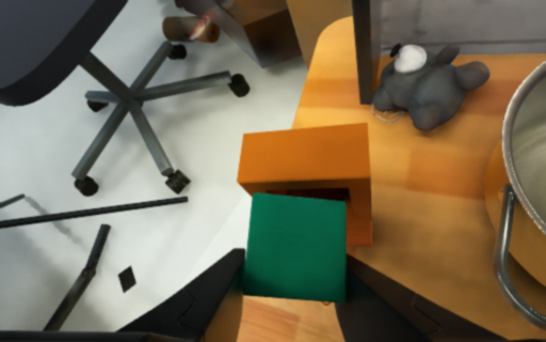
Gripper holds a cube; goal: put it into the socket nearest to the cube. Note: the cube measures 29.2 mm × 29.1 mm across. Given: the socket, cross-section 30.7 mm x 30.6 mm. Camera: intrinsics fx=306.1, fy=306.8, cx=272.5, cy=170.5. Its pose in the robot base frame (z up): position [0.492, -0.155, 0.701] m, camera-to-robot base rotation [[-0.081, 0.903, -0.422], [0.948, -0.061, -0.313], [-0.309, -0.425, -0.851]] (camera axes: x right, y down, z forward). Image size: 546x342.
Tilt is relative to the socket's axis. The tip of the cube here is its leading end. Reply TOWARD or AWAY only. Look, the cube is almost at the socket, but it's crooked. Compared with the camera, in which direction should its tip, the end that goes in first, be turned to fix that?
AWAY

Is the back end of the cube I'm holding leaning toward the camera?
No.

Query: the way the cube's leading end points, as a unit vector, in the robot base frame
[-1.00, 0.02, 0.09]

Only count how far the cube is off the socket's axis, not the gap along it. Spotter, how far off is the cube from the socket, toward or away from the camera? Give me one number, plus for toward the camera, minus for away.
+15.9 mm

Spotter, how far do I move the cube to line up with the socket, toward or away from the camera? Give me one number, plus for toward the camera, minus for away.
-15.9 mm

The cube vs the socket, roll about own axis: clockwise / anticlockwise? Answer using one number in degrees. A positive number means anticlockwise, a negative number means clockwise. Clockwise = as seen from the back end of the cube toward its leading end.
-22

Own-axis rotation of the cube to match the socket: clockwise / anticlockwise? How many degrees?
22° anticlockwise

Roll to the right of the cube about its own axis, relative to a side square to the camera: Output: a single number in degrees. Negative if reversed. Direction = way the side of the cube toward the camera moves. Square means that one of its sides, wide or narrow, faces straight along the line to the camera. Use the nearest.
8

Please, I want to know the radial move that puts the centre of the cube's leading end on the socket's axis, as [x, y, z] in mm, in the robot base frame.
[0.0, 3.2, -17.2]

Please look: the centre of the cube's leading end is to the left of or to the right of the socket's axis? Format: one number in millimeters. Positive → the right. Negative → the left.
-7.2

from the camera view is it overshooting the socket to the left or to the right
to the left

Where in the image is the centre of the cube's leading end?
(292, 206)

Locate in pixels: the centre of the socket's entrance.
(312, 203)

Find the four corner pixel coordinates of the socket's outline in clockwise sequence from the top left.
(265, 190), (348, 187), (353, 214), (285, 214)

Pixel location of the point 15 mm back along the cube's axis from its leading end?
(290, 250)

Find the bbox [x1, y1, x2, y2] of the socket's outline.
[265, 187, 353, 214]

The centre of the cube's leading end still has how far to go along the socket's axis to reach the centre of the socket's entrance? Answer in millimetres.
7.3 mm

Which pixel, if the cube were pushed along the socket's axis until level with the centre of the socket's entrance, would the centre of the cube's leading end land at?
(294, 187)

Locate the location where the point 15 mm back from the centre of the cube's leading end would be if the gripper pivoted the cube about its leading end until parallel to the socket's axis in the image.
(290, 249)
